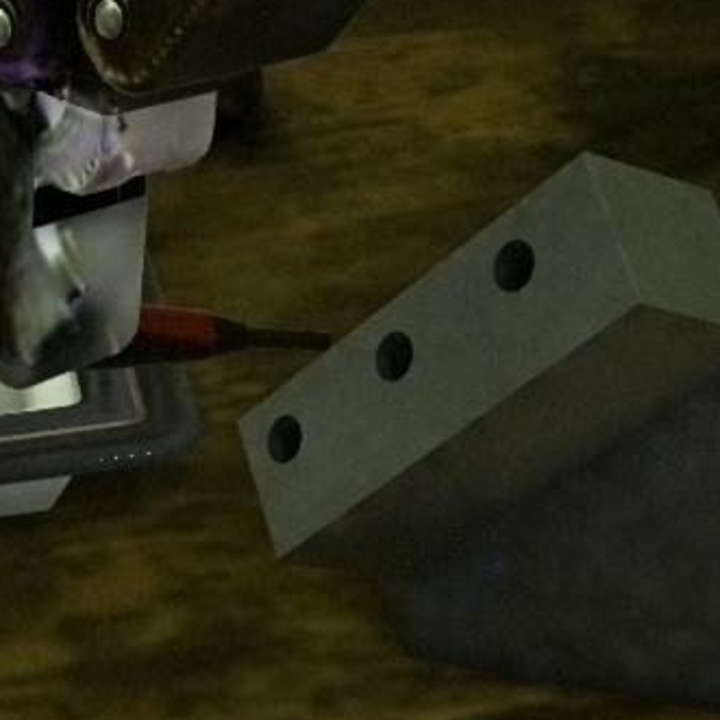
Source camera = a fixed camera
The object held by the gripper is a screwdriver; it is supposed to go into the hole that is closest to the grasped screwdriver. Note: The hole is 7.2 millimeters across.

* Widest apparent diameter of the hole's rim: 51 px
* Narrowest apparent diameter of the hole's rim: 36 px
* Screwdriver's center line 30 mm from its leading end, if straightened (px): (156, 304)

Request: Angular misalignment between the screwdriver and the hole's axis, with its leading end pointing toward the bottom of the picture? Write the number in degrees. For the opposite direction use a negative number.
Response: -6

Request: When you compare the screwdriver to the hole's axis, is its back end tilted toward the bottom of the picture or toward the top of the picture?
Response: Down
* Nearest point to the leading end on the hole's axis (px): (290, 333)
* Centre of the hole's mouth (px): (394, 356)

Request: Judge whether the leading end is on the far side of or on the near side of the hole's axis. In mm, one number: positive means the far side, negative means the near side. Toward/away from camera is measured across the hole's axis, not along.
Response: -6.8

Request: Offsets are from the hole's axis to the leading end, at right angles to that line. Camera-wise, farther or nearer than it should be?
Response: Nearer
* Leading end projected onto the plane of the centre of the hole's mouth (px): (428, 364)
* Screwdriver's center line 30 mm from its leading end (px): (163, 330)

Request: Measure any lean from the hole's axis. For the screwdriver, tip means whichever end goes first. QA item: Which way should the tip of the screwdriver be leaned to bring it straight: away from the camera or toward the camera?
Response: The tip should be leaned 4° toward the camera.

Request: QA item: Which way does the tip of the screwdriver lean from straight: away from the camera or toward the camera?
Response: The tip leans 4° away from the camera.
